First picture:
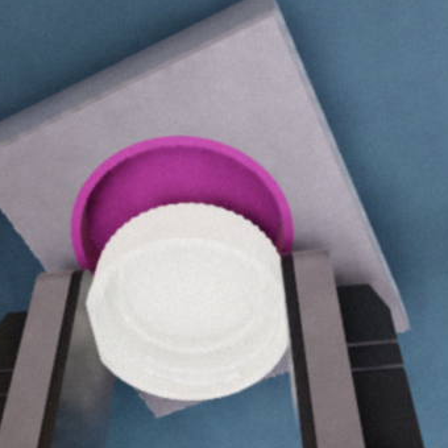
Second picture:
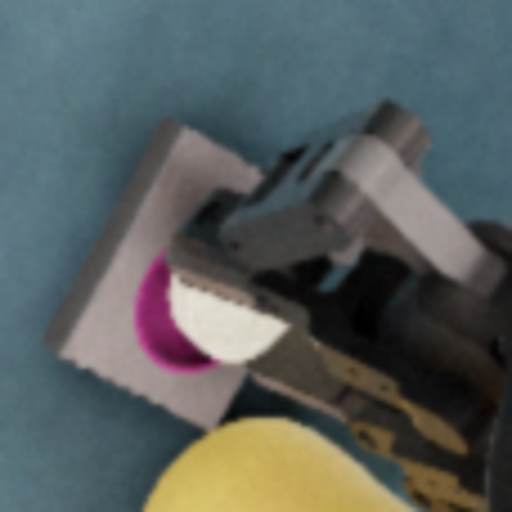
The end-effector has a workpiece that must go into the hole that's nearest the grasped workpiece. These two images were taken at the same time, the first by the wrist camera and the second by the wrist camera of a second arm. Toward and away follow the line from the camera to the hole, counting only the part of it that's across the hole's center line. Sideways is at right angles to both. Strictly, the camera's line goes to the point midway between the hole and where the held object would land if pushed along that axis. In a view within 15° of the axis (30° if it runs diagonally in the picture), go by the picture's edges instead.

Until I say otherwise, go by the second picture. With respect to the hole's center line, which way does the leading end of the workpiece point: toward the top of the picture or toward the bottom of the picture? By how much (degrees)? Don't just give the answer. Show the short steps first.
Leading end at x=223, y=282
10 mm back along its center line: x=244, y=296
If it were straight, that would be at x=244, y=296
The difference has a component of 0.0 px toward the top of the picture
At about 4.59 px/mm, that's 0.0 / 4.59 = 0.0 mm
Its back end leans asin(0.0 / 10) = 0° that way
Answer: 0°
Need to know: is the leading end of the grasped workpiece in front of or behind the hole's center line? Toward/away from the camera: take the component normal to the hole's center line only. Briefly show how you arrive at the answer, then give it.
The second picture: leading end at x=223, y=282, hole at x=199, y=302
The first picture: leading end at x=191, y=282, hole at x=182, y=239
Let g be the gap along the axis, d the offset away from the second picture's camera, and s the offset downward in the second picture
s ≈ -6.7 mm
In the second picture it looks 1.9 mm out along the axis: 0.56 g + 0.83 d + 0.01 s = 1.9
In the first picture it looks 1.8 mm across the axis (right is positive): -0.9 d - 0.43 s = 1.8
Solving: g = 1.7 mm, d = 1.2 mm
Answer: behind
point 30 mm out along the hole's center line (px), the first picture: x=173, y=372
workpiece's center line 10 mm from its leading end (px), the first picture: x=188, y=322
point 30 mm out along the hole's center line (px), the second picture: x=262, y=347
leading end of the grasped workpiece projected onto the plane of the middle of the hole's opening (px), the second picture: x=219, y=279
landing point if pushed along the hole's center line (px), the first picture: x=191, y=275
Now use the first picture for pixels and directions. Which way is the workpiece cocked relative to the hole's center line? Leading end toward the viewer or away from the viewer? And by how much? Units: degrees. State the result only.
0°
